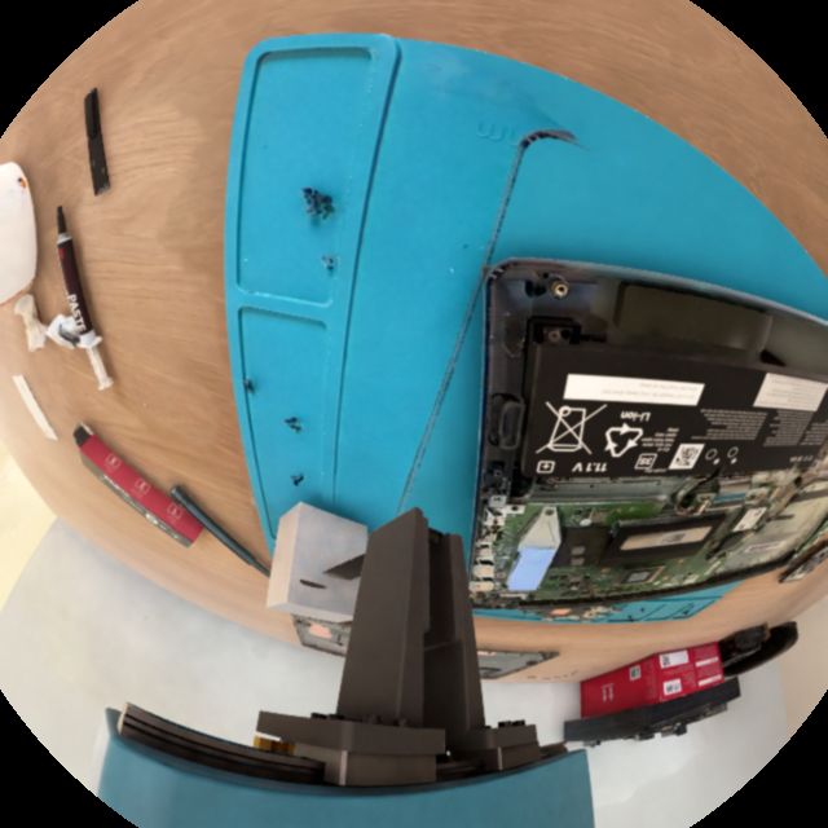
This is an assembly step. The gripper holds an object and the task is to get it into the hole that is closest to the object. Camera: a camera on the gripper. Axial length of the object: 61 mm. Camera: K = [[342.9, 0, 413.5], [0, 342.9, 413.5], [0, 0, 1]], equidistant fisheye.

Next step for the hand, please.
Tilt the object's back end 6° nearer to the camera, pivoting on its leading end. Shift the object 1.9 mm further from the camera. Then guide it straight in.
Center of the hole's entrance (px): [313, 585]
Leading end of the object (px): [334, 577]
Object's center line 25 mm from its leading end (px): [370, 563]
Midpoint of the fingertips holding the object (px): [415, 536]
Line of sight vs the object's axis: 38°
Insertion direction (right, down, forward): [-0.67, 0.53, 0.53]
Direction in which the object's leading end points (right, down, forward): [-0.72, 0.54, 0.44]
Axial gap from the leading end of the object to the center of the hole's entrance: 25.1 mm
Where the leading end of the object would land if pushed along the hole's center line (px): [310, 585]
